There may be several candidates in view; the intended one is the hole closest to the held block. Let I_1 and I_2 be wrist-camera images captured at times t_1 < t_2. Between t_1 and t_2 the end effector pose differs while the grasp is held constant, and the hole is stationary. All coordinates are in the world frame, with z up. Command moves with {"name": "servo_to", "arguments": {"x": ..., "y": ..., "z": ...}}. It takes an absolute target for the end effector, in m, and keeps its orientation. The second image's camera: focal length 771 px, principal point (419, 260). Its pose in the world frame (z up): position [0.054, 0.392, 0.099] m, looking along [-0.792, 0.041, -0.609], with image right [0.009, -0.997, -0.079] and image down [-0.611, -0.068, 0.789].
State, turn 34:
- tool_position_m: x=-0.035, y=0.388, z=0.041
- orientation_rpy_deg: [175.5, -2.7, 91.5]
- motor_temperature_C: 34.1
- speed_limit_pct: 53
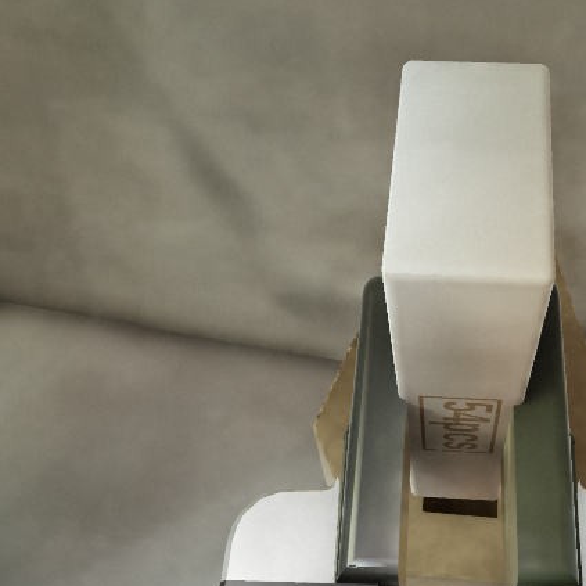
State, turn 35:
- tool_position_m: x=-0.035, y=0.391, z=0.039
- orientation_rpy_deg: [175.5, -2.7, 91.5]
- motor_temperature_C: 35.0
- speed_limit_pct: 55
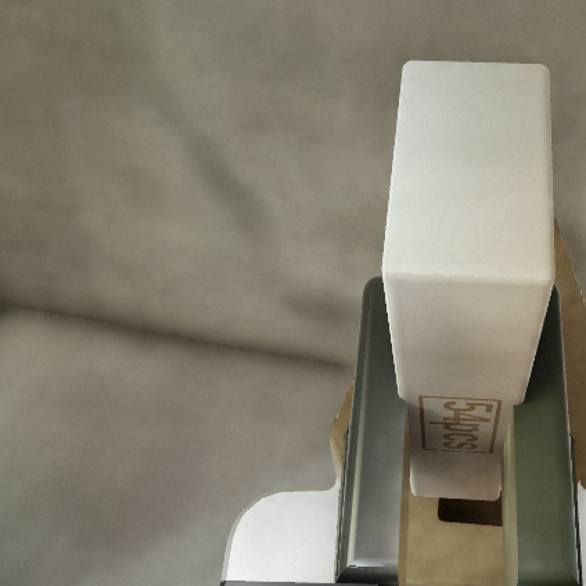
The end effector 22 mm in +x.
{"name": "servo_to", "arguments": {"x": -0.013, "y": 0.391, "z": 0.039}}

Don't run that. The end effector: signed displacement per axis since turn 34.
x=0.000, y=0.003, z=-0.002

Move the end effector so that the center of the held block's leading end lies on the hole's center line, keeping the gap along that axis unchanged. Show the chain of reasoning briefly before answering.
Now at x=-0.035, y=0.391, z=0.039
Move by x=0.000, y=-0.005, z=-0.002
x: -0.035 + 0.000 = -0.035
y: 0.391 - 0.005 = 0.386
z: 0.039 - 0.002 = 0.037
Answer: {"name": "servo_to", "arguments": {"x": -0.035, "y": 0.386, "z": 0.037}}
